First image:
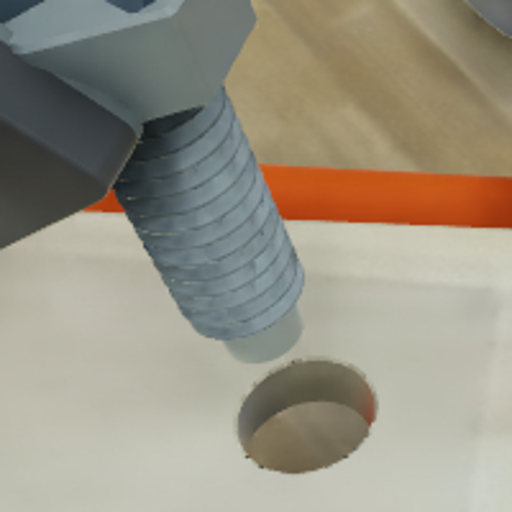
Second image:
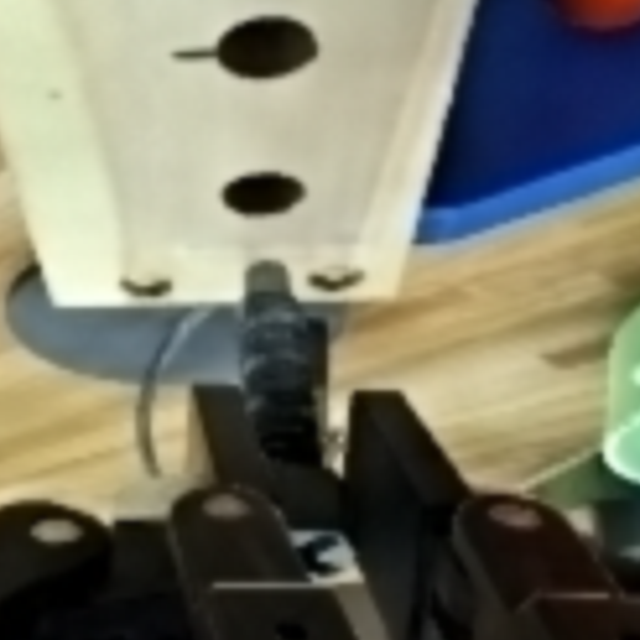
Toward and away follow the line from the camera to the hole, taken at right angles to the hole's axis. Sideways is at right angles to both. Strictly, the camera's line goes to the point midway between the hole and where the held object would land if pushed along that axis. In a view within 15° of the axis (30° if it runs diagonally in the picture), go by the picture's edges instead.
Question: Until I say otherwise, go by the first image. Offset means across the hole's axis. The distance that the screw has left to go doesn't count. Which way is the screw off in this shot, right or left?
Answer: It's off to the left.
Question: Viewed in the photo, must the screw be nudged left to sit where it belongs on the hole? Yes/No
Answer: No
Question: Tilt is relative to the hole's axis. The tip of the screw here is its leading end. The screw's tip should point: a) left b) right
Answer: a
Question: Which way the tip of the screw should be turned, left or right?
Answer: It should be turned to the left.
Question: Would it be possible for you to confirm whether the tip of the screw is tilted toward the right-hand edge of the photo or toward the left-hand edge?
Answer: It is tilted toward the right-hand edge.
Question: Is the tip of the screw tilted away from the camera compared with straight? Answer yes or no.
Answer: no
